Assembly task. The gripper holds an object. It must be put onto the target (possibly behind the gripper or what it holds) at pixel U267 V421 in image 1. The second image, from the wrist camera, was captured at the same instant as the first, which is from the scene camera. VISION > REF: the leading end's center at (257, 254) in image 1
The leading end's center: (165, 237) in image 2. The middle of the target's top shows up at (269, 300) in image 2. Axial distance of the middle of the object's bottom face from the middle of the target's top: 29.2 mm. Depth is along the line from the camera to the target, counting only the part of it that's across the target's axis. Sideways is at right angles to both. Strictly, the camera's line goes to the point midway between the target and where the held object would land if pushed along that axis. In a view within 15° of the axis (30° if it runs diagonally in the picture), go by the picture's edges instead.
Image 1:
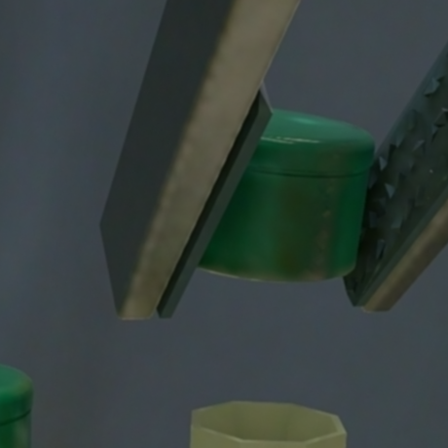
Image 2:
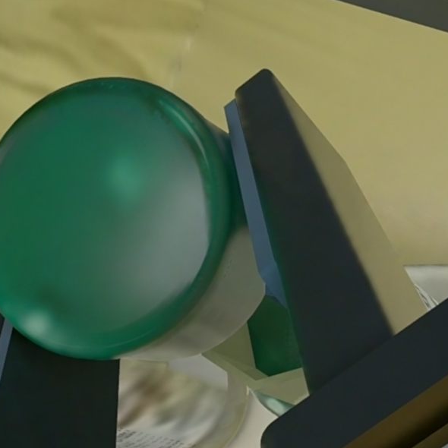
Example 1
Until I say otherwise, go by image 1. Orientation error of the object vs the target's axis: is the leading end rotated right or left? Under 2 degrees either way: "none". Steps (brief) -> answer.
Leading end at (257, 254)
20 mm back along its center line: (271, 139)
If it were straight, that would be at (263, 137)
The difference has a component of 7.4 px right
At about 5.9 px/mm, that's 7.4 / 5.9 = 1.3 mm
Its rear end leans asin(1.3 / 20) = 4° that way, so its leading end points left
Answer: left
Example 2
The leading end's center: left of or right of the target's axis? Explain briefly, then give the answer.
Leading end at (257, 254), target at (267, 421)
Gap along the axis ≈ 29.2 mm
Pushed straight on, it lands at (249, 414)
Its miss has a component of 18.9 px left
Scale that way ≈ 5.55 px/mm
Offset = 18.9 / 5.55 = 3.4 mm
Answer: left
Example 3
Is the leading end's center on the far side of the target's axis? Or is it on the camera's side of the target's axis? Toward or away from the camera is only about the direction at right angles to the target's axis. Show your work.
Image 1: leading end at (257, 254), target at (267, 421)
Image 2: leading end at (165, 237), target at (269, 300)
Let g be the gap along the axis, d the offset away from image 1's camera, and s the offset to the right in image 1
s ≈ -3.4 mm
In image 1 it looks 29.1 mm out along the axis: 0.96 g + 0.27 d = 29.1
In image 2 it looks -0.7 mm across the axis (down is positive): -0.79 d - 0.62 s = -0.7
Solving: g = 29.3 mm, d = 3.6 mm
Answer: far side
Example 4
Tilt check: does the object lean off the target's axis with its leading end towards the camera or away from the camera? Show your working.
If it were straight, the object would be seen about 83° from end-on
It's seen about 75° from end-on
Its rear end leans 83 - 75 = 8° towards the camera, so its leading end points away from the camera
Answer: away
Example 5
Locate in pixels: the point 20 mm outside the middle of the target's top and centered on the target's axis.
(274, 310)
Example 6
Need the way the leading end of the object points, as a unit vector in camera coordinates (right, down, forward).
[-0.13, 0.92, 0.37]
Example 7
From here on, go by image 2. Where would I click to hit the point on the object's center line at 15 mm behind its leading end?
(119, 221)
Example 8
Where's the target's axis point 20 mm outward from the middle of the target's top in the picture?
(217, 271)
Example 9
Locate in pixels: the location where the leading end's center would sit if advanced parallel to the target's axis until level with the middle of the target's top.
(247, 283)
